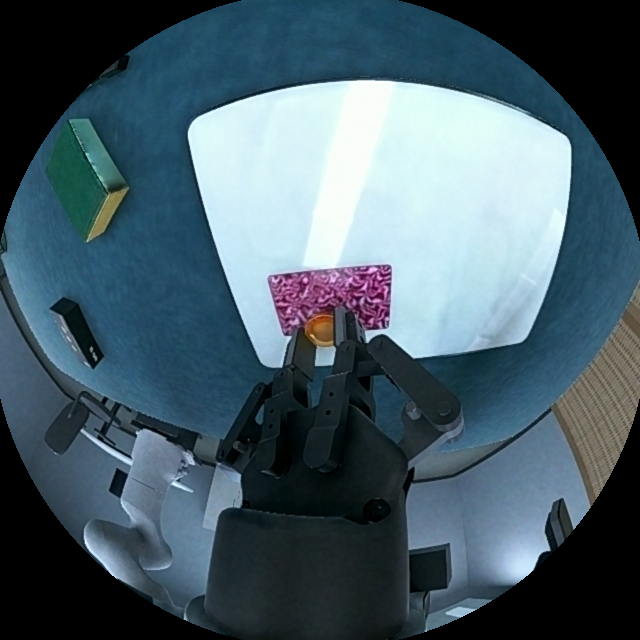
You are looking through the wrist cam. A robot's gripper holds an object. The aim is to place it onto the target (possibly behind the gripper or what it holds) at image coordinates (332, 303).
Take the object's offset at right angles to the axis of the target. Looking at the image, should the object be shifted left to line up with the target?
No
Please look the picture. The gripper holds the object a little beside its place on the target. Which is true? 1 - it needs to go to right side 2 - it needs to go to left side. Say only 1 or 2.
1
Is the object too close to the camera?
No.
